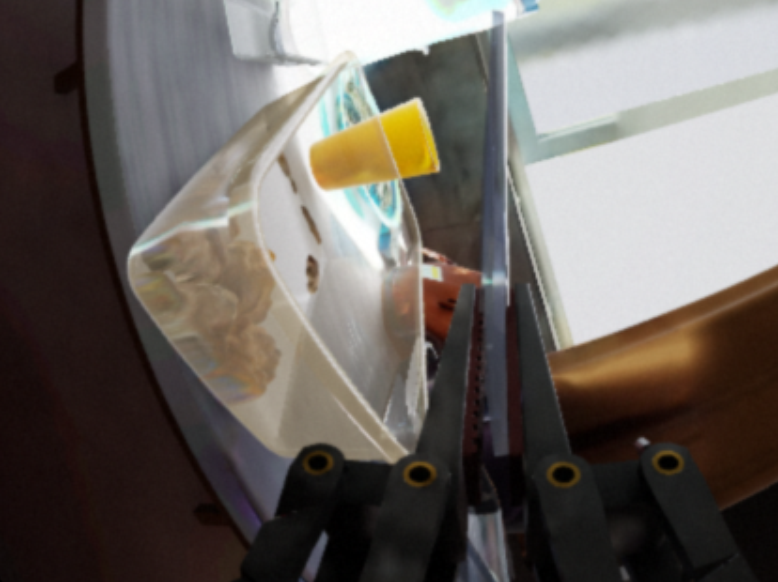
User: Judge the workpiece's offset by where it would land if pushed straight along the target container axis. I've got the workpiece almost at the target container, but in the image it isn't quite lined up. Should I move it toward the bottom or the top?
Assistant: top

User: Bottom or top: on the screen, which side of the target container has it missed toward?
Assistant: bottom

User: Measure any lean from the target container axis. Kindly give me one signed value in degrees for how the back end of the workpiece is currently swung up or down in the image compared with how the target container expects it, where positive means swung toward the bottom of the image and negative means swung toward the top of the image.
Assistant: +15.7°

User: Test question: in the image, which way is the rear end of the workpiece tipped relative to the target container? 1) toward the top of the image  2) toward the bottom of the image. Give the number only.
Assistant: 2

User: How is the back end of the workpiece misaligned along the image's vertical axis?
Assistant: Tilted down
